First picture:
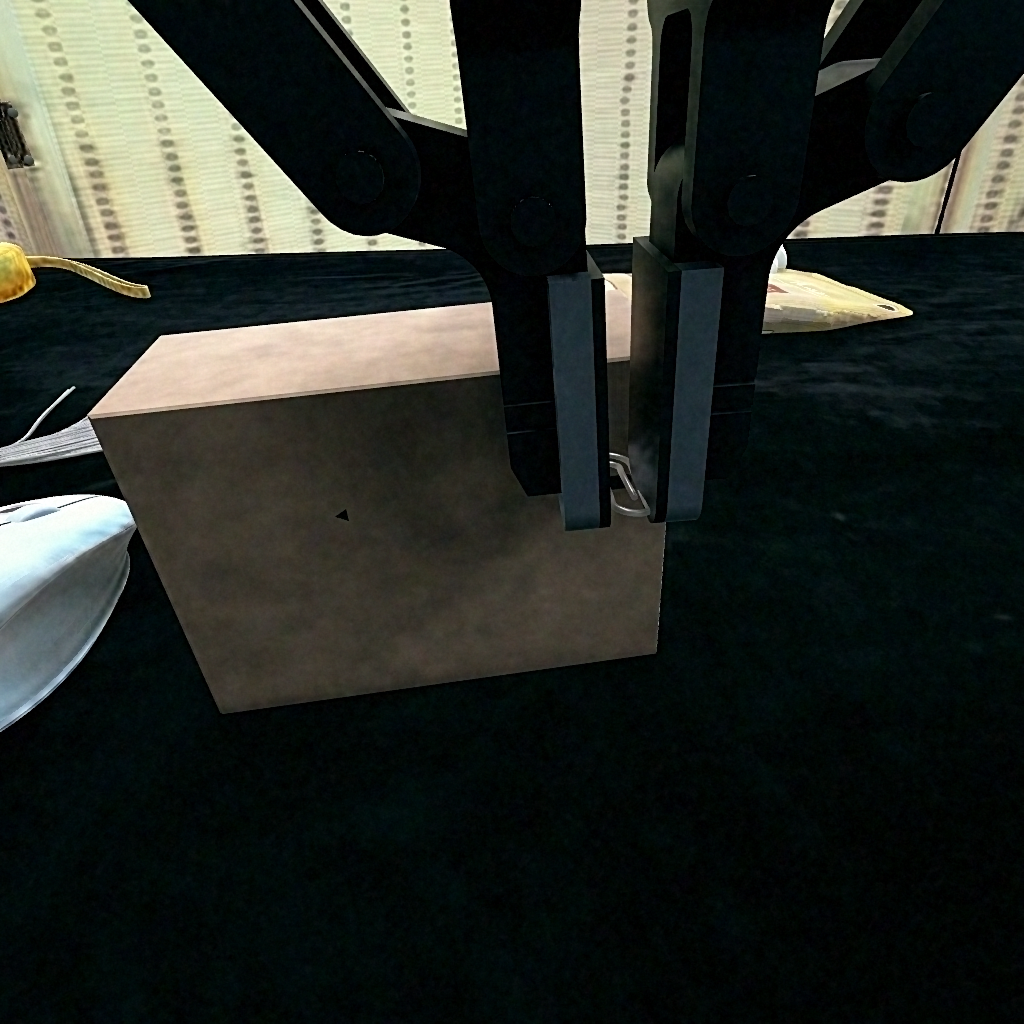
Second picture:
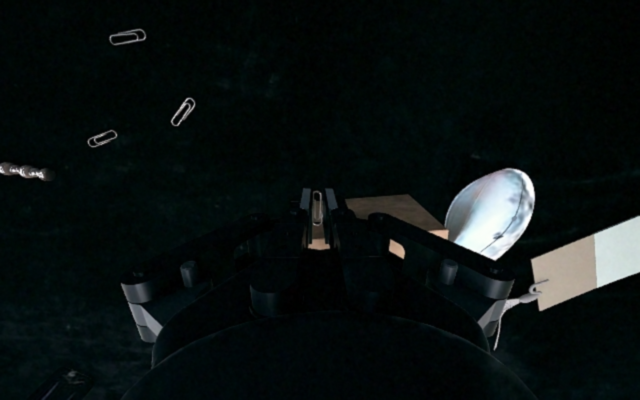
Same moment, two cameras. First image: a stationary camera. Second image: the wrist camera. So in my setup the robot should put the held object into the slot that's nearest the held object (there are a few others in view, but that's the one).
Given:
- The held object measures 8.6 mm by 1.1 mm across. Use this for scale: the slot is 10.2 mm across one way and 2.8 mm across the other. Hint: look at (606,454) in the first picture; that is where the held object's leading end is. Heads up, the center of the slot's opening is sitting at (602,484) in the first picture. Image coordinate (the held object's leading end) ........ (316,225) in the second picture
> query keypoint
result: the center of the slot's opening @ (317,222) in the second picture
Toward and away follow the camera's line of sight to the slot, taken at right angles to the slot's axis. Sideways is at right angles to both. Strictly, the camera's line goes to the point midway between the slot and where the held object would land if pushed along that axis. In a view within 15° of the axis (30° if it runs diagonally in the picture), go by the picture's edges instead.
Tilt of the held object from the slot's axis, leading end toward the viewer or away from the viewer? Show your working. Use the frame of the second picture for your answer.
Leading end at (316,225)
20 mm back along its center line: (317,202)
If it were straight, that would be at (314,200)
The difference has a component of 2.0 px toward the viewer
At about 0.49 px/mm, that's 2.0 / 0.49 = 4.1 mm
Its rear end leans asin(4.1 / 20) = 12° that way, so its leading end points away from the viewer
Answer: Away
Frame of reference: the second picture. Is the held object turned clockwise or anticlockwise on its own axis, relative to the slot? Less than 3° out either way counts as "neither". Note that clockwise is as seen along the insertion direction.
Clockwise
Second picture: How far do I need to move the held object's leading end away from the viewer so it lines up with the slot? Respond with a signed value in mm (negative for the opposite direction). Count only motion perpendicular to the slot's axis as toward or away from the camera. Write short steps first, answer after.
The second picture: leading end at (316,225), slot at (317,222)
The first picture: leading end at (606,454), slot at (602,484)
Let g be the gap along the axis, d the offset away from the second picture's camera, and s the offset to the right in the second picture
s ≈ -0.8 mm
In the second picture it looks -1.9 mm out along the axis: 0.9 g + 0.43 d = -1.9
In the first picture it looks -4.7 mm out along the axis: 0.56 g + 0.79 d - 0.26 s = -4.7
Solving: g = 1.3 mm, d = -7.1 mm
Answer: 7.1
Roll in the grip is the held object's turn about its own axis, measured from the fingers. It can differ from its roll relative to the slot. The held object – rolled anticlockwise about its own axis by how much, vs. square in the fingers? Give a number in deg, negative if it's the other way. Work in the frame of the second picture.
-11
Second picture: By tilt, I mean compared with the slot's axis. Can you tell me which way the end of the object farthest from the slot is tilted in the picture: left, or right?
Right
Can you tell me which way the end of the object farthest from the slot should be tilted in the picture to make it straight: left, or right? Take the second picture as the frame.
Left
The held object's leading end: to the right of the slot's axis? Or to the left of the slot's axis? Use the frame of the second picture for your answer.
Left
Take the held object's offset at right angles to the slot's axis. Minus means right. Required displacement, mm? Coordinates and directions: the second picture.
-0.8 mm
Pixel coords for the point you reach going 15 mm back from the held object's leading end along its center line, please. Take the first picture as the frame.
(617,481)
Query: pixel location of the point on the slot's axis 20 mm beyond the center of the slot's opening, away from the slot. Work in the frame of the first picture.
(629,544)
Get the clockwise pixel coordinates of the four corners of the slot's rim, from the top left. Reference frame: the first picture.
(575,481), (628,474), (627,487), (576,493)
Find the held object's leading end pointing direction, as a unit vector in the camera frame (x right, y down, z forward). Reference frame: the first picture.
[0.01, -0.38, 0.92]
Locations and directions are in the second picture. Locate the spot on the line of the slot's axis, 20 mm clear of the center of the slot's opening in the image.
(315,198)
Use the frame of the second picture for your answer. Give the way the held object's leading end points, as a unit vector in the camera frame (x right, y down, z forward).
[-0.04, 0.85, 0.52]
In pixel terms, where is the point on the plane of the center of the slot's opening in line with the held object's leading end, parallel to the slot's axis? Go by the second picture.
(316,227)
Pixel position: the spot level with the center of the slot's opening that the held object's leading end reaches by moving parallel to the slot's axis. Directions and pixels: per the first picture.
(604,450)
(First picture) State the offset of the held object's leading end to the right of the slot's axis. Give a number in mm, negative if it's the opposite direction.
3.3
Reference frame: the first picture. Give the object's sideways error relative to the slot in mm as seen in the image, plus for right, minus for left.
+3.3 mm
